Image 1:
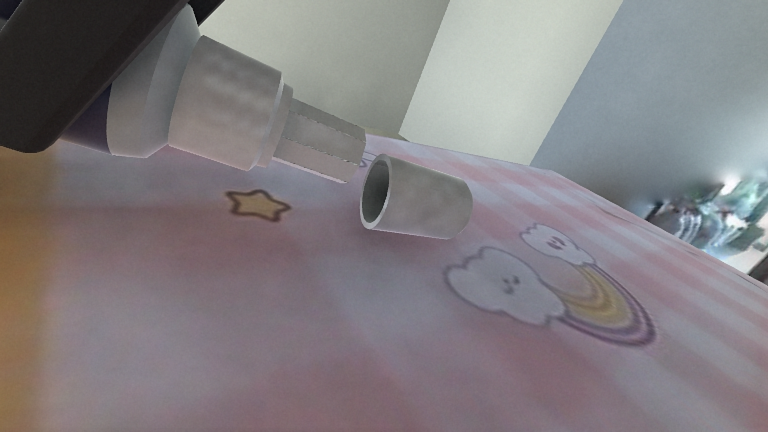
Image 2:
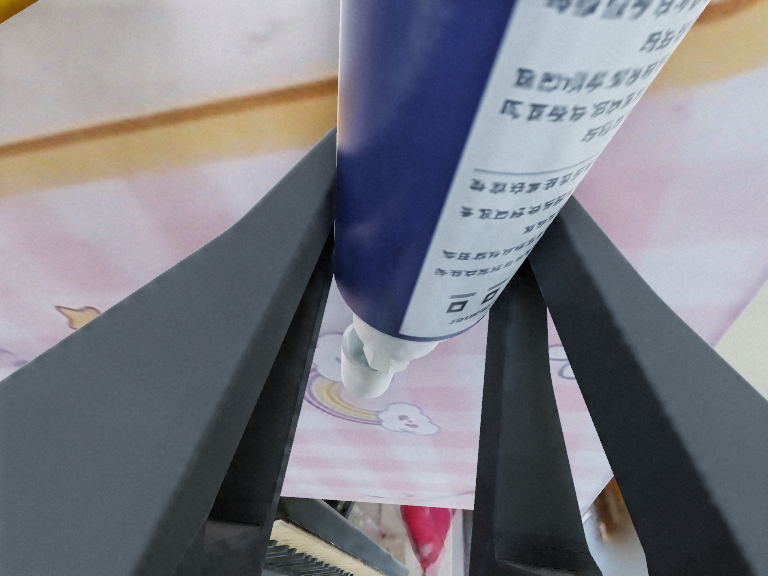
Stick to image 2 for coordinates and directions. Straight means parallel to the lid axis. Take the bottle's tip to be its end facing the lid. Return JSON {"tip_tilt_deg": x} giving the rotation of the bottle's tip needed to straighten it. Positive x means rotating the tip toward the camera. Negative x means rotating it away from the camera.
{"tip_tilt_deg": 7}
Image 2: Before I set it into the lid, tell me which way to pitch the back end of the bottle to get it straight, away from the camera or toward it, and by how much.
Away from the camera by 7°
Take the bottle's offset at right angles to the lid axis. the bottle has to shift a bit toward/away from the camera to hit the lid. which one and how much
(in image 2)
away, 5.1 mm
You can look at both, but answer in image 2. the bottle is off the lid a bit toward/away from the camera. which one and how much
toward, 5.1 mm
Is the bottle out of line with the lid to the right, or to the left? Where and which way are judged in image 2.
right
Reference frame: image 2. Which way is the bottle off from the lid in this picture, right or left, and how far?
Right, 4.9 mm
